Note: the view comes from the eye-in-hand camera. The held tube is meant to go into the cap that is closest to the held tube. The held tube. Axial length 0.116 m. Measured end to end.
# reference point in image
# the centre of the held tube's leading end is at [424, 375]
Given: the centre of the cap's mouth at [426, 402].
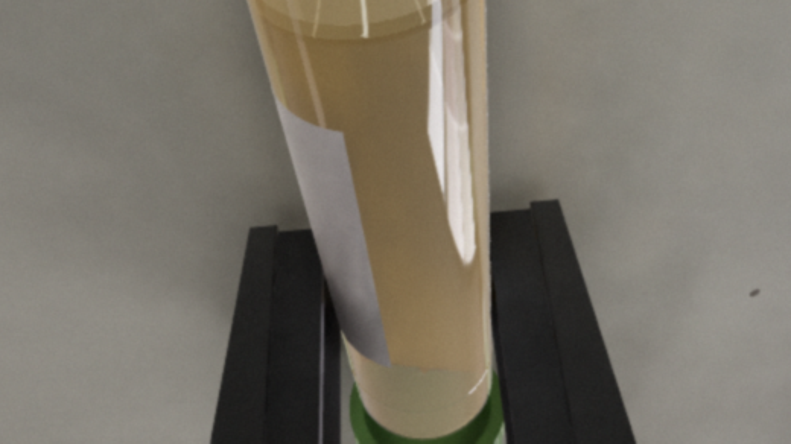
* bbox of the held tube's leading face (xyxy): [357, 316, 491, 440]
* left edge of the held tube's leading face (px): [357, 382]
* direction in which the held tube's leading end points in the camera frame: [0.11, 0.65, 0.75]

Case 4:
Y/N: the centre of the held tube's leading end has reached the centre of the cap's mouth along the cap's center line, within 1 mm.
no
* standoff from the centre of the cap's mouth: 15.8 mm
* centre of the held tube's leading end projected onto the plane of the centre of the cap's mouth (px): [428, 413]
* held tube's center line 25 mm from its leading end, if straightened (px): [416, 301]
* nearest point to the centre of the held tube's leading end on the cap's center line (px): [422, 363]

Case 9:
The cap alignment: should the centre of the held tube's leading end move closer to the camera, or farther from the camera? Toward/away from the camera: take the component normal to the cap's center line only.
farther

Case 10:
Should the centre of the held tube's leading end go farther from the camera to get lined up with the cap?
yes

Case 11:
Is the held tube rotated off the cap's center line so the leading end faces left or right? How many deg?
1.3 deg right

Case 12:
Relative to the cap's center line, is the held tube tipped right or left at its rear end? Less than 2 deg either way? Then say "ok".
ok

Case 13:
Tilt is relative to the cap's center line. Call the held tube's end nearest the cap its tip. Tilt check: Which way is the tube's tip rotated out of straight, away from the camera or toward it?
The tip is rotated 4.3° away from the camera.
